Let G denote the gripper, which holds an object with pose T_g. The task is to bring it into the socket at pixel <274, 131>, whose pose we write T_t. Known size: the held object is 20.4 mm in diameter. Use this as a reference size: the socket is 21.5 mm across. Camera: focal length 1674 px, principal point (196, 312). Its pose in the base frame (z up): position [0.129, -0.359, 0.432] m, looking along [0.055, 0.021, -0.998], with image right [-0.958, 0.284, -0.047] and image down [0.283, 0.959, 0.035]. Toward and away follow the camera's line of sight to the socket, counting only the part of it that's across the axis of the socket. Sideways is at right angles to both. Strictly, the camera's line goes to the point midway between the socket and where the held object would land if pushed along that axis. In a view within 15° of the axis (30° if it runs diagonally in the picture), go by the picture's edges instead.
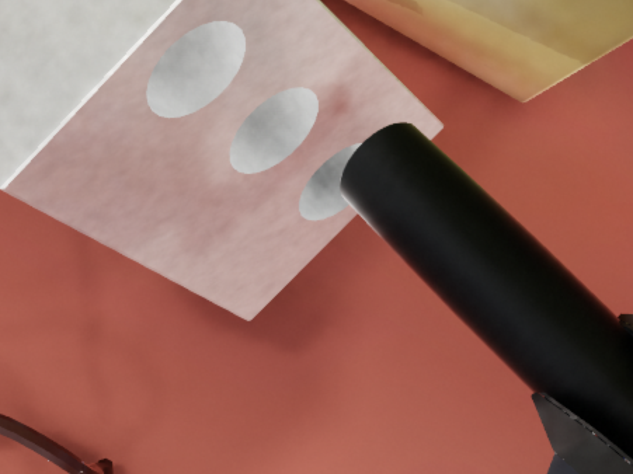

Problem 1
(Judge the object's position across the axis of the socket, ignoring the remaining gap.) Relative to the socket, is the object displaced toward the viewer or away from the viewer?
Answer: Away from the viewer
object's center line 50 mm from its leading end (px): (552, 330)
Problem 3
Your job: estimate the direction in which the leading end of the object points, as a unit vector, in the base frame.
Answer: [0.40, -0.79, -0.46]
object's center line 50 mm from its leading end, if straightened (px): (546, 334)
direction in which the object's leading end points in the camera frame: [-0.58, -0.66, 0.47]
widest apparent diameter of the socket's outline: 110 px
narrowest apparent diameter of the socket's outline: 57 px
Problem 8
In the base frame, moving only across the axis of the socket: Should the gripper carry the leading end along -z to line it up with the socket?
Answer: no
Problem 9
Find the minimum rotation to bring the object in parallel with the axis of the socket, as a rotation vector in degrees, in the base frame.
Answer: [0, 1, -1]
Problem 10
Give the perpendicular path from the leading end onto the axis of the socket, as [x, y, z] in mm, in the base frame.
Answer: [11.0, 2.4, 4.7]
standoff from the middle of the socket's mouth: 17.2 mm
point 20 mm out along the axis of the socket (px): (335, 196)
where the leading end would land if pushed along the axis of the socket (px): (324, 105)
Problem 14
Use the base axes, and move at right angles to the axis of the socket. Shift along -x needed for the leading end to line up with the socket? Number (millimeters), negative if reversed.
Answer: -11.0
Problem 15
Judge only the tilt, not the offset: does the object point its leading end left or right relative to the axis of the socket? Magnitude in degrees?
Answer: left, 1.4 deg
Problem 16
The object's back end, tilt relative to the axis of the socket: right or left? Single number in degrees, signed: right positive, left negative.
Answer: 1.4
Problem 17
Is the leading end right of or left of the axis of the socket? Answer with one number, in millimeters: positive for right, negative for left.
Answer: 10.6
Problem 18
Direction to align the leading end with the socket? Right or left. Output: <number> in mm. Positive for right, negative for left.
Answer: -10.6
